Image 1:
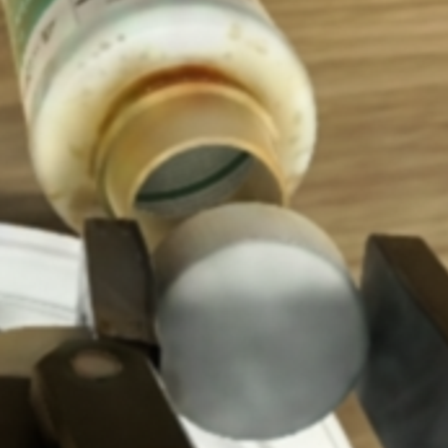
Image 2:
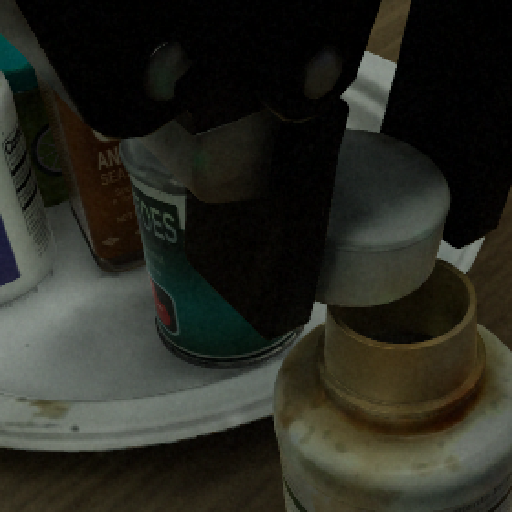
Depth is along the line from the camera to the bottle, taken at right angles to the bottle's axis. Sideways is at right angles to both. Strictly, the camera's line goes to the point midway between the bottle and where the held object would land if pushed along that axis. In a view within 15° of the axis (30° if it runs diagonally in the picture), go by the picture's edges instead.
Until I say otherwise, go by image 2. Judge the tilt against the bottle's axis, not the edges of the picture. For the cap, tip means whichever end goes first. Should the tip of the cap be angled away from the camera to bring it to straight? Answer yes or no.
no

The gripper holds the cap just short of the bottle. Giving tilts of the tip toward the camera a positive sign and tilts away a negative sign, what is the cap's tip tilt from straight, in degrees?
-4°

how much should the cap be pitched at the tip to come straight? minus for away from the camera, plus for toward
+4°

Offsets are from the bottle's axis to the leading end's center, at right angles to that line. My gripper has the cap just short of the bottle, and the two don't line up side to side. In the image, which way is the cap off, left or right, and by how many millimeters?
Left, 8.7 mm

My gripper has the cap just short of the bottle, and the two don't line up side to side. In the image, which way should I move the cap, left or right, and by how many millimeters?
Right, 8.7 mm

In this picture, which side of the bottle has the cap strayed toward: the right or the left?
It has strayed toward the left.

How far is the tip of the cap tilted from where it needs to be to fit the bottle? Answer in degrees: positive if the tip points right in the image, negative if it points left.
-10°

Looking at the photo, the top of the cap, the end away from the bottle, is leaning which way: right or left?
right

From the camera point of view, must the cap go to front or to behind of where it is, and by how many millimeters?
To front, 3.8 mm
